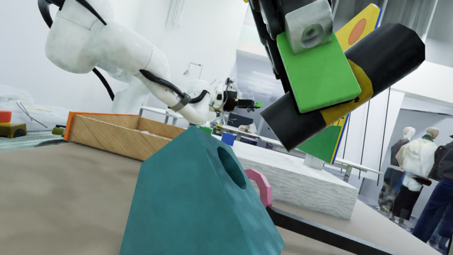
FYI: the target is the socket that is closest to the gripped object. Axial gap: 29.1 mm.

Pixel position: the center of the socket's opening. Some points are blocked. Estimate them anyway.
(232, 166)
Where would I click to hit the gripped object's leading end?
(273, 132)
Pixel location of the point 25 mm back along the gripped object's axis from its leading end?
(313, 104)
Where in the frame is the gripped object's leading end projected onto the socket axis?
(276, 137)
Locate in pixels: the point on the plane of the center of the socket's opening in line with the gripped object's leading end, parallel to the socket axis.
(230, 161)
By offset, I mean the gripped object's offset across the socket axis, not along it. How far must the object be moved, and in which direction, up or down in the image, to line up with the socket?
3 mm down
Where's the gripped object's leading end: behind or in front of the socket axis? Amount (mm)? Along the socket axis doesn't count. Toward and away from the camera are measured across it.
3 mm behind
